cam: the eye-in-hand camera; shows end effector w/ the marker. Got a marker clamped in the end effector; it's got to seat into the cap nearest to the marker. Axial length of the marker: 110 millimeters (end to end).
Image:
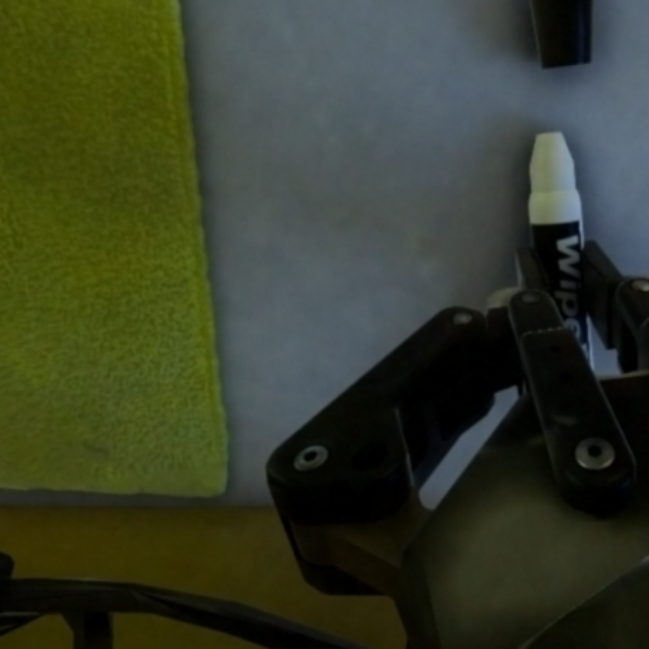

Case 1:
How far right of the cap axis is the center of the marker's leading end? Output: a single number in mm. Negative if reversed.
-6.9
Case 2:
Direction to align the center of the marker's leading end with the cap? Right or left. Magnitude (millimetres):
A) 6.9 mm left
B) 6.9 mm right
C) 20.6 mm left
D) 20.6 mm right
B
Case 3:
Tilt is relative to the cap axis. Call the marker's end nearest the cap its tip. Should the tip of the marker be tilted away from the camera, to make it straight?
No
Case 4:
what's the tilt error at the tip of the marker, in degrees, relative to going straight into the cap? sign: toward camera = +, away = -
-12°
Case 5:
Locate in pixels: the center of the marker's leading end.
[549, 133]
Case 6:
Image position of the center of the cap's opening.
[566, 65]
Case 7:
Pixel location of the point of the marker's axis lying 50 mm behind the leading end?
[560, 283]
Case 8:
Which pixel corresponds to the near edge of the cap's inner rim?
[566, 65]
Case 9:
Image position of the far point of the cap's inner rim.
[565, 65]
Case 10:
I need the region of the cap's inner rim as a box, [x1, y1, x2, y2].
[542, 61, 590, 68]
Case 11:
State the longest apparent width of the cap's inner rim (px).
49 px
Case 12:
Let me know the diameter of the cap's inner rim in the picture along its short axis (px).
0 px
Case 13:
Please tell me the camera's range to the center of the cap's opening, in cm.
15.6 cm
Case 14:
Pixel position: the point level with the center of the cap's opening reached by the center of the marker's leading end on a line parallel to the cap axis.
[543, 67]
